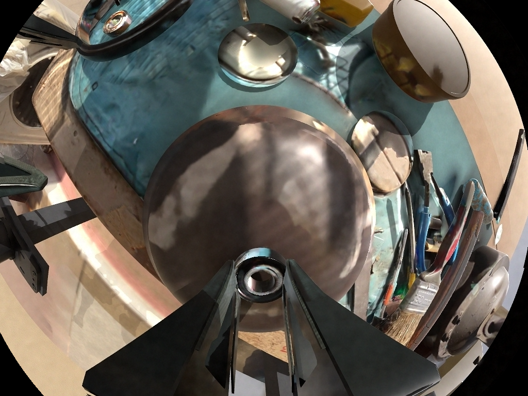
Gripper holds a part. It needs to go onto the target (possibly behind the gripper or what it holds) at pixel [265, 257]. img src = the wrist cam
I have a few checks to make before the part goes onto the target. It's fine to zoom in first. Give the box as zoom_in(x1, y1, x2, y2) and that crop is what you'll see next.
zoom_in(110, 140, 340, 370)
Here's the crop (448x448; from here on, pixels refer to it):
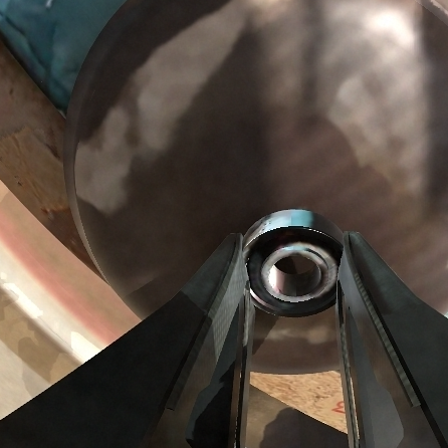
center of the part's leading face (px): (294, 255)
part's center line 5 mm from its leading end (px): (294, 267)
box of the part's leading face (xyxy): [239, 208, 348, 296]
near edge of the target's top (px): (290, 100)
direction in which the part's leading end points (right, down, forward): [-0.03, -0.23, 0.97]
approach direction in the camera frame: [-0.05, -0.17, 0.98]
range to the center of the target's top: 12.1 cm
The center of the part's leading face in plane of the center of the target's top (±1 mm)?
no
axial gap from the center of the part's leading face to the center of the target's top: 18.3 mm
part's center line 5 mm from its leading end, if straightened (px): (295, 266)
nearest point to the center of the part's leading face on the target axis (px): (308, 258)
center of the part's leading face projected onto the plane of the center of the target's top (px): (291, 225)
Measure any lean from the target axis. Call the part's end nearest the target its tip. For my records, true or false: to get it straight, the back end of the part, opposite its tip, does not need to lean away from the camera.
True
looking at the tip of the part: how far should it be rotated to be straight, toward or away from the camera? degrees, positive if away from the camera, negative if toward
+3°
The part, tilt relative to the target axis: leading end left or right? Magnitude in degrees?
right, 1°
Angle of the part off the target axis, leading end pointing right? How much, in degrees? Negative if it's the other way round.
1
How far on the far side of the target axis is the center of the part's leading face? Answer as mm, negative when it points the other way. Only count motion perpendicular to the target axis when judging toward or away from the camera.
-1.2
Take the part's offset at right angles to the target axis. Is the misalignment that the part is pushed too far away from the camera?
No
